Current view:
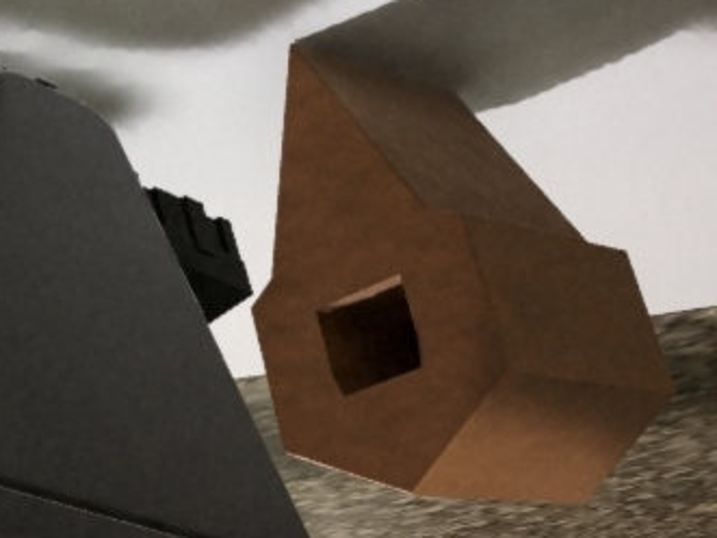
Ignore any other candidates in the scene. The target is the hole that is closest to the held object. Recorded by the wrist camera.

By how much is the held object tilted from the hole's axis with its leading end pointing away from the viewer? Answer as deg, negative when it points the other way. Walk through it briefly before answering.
Leading end at (212, 282)
10 mm back along its center line: (118, 241)
If it were straight, that would be at (119, 267)
The difference has a component of 6.3 px away from the viewer
At about 9.94 px/mm, that's 6.3 / 9.94 = 0.6 mm
Its rear end leans asin(0.6 / 10) = 3° that way, so its leading end points toward the viewer
So: -3
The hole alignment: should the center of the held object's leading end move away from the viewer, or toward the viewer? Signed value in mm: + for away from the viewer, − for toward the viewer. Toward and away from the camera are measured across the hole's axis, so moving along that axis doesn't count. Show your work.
Leading end at (212, 282), hole at (368, 337)
Gap along the axis ≈ 20.9 mm
Pushed straight in, it lands at (378, 308)
Its miss has a component of 6.4 px toward the viewer
Scale that way ≈ 10.08 px/mm
Offset = 6.4 / 10.08 = 0.6 mm
So: 0.6
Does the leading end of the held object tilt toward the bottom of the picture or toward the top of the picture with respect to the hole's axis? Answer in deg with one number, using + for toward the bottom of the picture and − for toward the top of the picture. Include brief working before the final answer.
Leading end at (212, 282)
10 mm back along its center line: (118, 241)
If it were straight, that would be at (119, 267)
The difference has a component of 25.5 px toward the top of the picture
At about 13.95 px/mm, that's 25.5 / 13.95 = 1.8 mm
Its rear end leans asin(1.8 / 10) = 10° that way, so its leading end points toward the bottom of the picture
So: 10
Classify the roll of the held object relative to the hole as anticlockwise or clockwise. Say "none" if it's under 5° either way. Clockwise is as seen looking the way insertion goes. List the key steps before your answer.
Across its leading end, its midline runs from (179, 305) to (246, 258)
Matched to the hole, that would run from (178, 297) to (247, 266)
So it's rolled about 11° anticlockwise
So: anticlockwise
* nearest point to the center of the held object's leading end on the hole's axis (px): (201, 313)
